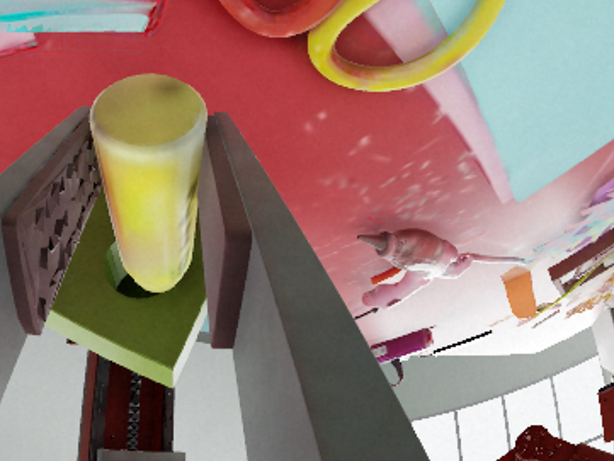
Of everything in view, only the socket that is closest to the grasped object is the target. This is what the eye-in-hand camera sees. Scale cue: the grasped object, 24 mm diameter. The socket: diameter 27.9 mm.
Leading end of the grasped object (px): [157, 271]
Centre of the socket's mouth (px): [140, 263]
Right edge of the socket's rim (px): [177, 259]
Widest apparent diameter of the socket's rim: 74 px
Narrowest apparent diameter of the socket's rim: 66 px
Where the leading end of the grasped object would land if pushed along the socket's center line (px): [157, 271]
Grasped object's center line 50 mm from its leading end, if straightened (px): [151, 195]

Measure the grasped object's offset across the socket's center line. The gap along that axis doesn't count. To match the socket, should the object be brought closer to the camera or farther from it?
Farther

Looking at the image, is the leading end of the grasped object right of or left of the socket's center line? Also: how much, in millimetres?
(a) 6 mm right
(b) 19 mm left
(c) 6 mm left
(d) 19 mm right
a

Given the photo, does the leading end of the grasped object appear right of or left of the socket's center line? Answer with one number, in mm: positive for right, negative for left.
+6
